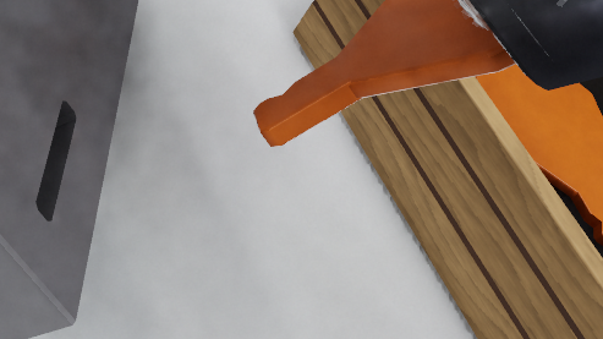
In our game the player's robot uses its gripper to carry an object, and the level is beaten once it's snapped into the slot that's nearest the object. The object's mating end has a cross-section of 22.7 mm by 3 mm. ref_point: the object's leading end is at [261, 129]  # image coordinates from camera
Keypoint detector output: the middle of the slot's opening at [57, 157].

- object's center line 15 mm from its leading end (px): [366, 66]
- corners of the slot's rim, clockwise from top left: [63, 97], [77, 115], [50, 225], [34, 206]
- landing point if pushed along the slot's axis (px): [73, 198]
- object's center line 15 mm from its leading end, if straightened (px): [375, 87]

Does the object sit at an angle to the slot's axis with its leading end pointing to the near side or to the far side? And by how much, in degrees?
near side, 12 degrees

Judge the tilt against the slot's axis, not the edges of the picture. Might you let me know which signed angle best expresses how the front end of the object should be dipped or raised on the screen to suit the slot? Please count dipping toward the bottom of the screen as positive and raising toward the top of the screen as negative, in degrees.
-10°

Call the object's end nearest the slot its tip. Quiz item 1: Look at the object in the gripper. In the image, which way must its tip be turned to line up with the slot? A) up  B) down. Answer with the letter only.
A

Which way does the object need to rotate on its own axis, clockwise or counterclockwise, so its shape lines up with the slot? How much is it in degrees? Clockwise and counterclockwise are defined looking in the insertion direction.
counterclockwise, 7 degrees

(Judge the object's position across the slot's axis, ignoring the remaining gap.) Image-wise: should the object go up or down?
Up

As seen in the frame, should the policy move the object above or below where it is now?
Above

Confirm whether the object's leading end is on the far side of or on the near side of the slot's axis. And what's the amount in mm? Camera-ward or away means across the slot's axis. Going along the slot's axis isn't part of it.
0 mm
